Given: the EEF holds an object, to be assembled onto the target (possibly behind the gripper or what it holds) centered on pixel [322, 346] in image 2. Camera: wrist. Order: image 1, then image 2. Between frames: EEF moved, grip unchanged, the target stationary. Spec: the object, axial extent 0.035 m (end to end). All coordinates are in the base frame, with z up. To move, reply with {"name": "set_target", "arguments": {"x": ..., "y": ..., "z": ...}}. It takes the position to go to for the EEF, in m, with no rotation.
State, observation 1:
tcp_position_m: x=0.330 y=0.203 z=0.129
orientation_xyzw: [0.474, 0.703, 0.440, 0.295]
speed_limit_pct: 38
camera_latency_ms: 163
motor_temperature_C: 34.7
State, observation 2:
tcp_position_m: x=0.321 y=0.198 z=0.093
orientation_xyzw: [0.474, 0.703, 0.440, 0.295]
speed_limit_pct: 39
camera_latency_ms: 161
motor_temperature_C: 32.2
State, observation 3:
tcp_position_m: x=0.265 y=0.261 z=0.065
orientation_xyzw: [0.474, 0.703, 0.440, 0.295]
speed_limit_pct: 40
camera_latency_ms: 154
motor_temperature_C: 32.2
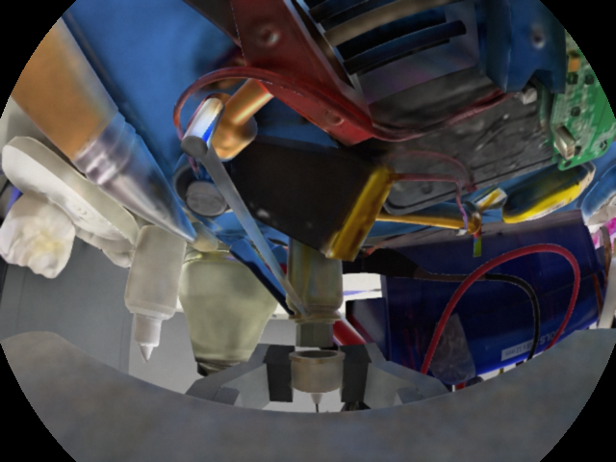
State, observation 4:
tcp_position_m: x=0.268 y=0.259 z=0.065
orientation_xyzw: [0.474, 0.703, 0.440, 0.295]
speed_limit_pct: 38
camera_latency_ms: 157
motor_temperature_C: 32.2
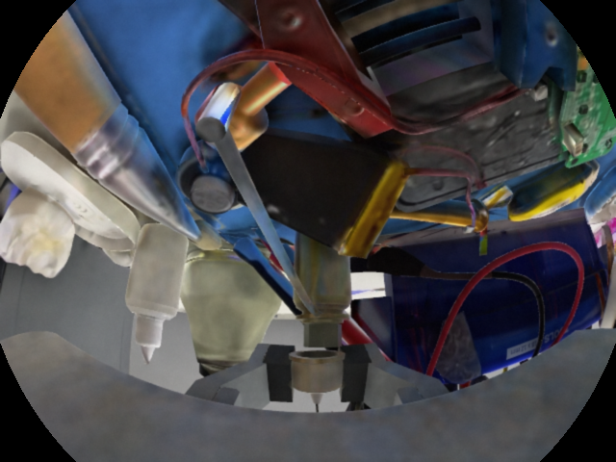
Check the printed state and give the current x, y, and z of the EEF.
x=0.268 y=0.259 z=0.065

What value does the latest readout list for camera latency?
157 ms

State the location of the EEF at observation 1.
x=0.330 y=0.203 z=0.129
